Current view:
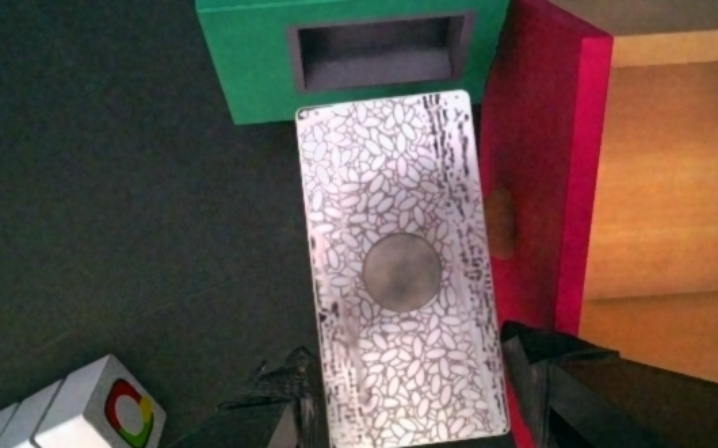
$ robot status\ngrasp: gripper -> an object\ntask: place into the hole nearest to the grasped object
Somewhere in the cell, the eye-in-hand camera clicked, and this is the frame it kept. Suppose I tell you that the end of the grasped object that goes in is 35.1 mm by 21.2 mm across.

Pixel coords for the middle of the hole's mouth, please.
[380, 55]

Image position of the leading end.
[379, 109]

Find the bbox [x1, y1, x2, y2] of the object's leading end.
[294, 87, 468, 127]

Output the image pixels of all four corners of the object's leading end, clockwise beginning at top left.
[294, 107], [468, 87], [452, 110], [301, 127]

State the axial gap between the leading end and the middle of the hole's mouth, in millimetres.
16.5

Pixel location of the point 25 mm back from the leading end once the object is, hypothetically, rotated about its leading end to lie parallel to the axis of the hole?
[392, 215]

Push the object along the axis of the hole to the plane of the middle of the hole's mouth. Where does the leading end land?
[371, 45]

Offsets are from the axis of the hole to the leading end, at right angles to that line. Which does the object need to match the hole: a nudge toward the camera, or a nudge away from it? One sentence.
It needs a nudge away from the camera.

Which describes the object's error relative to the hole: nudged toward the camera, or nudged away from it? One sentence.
It's nudged toward the camera.

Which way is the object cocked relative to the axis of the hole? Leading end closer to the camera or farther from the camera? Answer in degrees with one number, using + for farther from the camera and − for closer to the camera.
-21

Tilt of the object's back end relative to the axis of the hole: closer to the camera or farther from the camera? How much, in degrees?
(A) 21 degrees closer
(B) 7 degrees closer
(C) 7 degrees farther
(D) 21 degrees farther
D

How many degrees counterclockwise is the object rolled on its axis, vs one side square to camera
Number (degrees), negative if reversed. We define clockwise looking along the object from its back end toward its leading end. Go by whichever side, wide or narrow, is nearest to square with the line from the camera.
-4

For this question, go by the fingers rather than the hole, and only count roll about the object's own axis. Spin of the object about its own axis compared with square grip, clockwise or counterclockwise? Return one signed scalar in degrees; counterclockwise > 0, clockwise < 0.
-1
